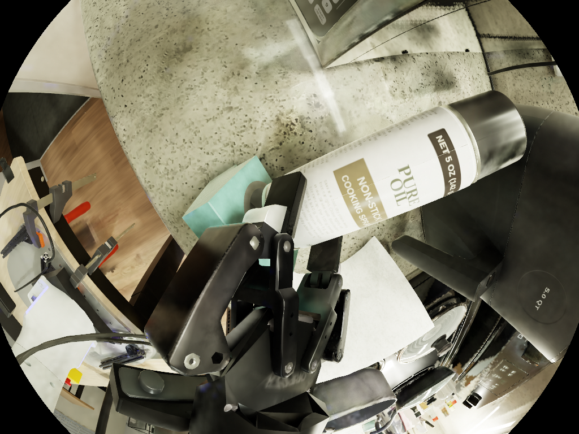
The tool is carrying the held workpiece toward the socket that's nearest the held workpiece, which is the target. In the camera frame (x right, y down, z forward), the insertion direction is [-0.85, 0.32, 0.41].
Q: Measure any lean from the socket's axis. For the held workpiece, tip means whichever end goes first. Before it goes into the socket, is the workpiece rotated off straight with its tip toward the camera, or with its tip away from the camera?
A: It's rotated with its tip away from the camera.
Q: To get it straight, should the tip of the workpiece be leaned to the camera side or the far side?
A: Lean it 2° to the camera side.
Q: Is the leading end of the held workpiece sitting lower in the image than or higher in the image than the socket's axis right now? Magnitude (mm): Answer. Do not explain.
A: Lower, 0.3 mm
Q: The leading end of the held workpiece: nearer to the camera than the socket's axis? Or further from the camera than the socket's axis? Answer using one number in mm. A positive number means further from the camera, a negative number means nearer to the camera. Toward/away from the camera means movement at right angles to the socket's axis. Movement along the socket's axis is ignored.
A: -7.1
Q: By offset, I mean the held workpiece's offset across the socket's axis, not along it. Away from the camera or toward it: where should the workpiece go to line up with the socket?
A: Away from it
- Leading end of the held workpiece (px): (284, 216)
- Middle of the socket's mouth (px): (272, 220)
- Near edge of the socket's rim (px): (253, 227)
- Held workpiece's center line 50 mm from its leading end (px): (349, 189)
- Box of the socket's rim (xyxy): [249, 188, 290, 254]
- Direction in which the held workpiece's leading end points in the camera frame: [-0.83, 0.34, 0.44]
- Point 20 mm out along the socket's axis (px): (294, 211)
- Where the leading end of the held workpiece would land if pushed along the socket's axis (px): (268, 222)
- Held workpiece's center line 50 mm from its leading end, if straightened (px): (350, 190)
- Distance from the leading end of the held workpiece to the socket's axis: 7.1 mm
